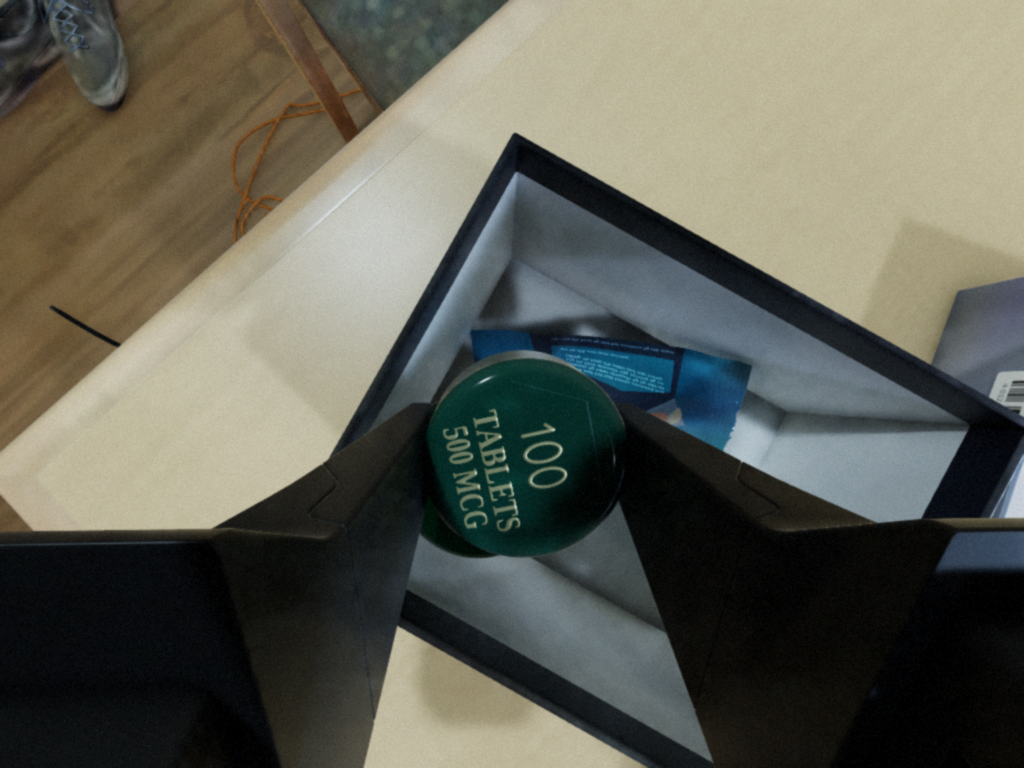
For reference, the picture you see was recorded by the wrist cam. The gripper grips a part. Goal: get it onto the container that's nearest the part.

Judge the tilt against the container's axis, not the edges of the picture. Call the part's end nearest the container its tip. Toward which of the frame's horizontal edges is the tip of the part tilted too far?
Toward the top edge

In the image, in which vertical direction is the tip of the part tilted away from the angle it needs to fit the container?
Up

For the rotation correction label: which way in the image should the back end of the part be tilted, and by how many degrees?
Left, 2°

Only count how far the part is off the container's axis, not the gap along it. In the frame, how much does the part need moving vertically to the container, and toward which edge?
15 mm, toward the bottom edge

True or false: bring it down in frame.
True

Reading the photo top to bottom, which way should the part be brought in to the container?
Toward the bottom

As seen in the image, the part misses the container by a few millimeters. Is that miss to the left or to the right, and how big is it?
To the right, 11 mm

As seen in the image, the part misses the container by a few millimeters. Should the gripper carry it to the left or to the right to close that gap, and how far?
To the left, 11 mm

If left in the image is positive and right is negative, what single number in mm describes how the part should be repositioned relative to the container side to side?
+11 mm
